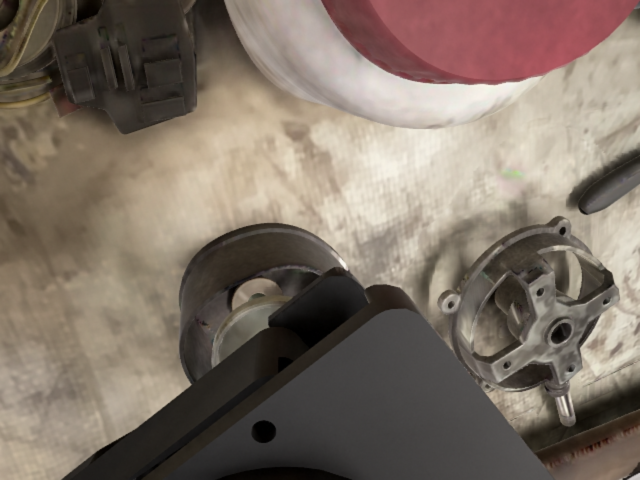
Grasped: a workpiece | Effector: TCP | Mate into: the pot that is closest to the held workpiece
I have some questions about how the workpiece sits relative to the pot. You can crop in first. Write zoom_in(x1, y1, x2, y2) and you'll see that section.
zoom_in(80, 50, 430, 400)
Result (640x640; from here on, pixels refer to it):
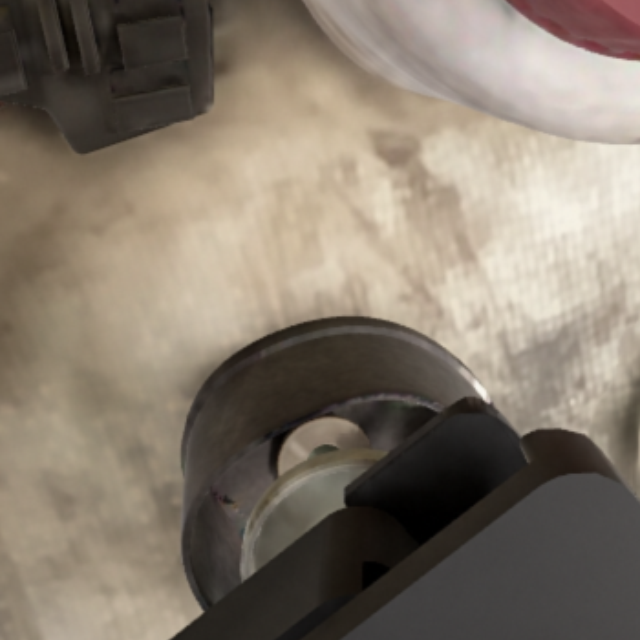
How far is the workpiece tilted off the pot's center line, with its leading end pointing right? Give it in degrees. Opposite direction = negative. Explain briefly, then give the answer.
Leading end at (356, 552)
10 mm back along its center line: (358, 579)
If it were straight, that would be at (367, 578)
The difference has a component of 8.3 px left
At about 5.5 px/mm, that's 8.3 / 5.5 = 1.5 mm
Its rear end leans asin(1.5 / 10) = 9° that way, so its leading end points right
=> +9
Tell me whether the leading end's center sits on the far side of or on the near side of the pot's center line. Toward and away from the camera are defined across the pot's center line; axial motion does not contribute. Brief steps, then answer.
Leading end at (356, 552), pot at (358, 552)
Gap along the axis ≈ 20.3 mm
Pushed straight in, it lands at (336, 504)
Its miss has a component of 52.8 px to the near side
Scale that way ≈ 4.04 px/mm
Offset = 52.8 / 4.04 = 13.1 mm
=> Near side
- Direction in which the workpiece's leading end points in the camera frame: [-0.13, -0.32, 0.94]
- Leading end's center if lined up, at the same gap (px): (379, 603)
